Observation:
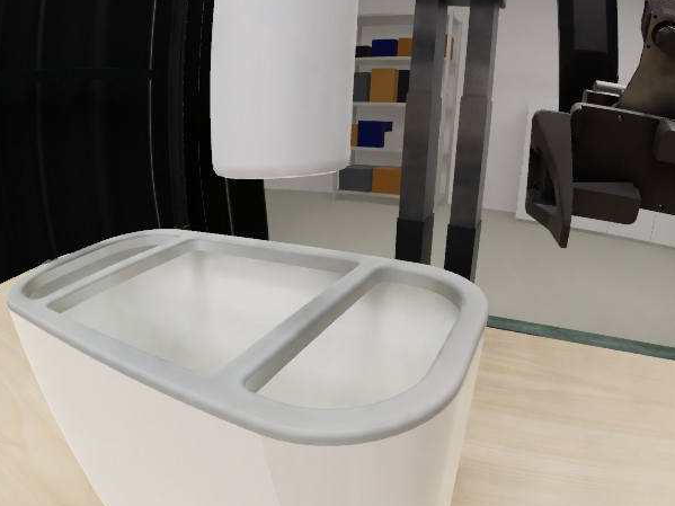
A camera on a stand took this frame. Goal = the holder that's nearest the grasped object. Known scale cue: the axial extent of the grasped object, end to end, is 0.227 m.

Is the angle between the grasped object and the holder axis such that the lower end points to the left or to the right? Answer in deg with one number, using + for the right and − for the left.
1
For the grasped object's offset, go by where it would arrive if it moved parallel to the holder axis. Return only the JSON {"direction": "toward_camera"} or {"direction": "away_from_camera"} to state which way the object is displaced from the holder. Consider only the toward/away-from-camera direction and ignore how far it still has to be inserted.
{"direction": "toward_camera"}
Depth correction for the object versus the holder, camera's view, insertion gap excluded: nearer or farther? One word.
farther
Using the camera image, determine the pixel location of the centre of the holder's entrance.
(384, 319)
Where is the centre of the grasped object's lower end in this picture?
(281, 170)
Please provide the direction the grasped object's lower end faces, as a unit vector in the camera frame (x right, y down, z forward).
[-0.06, 0.90, 0.44]
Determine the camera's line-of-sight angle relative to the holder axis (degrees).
63°
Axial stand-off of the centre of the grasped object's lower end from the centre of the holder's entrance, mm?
31.6 mm
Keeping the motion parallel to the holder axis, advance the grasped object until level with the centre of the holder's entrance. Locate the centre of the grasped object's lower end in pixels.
(288, 328)
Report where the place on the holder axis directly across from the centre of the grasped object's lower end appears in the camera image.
(390, 168)
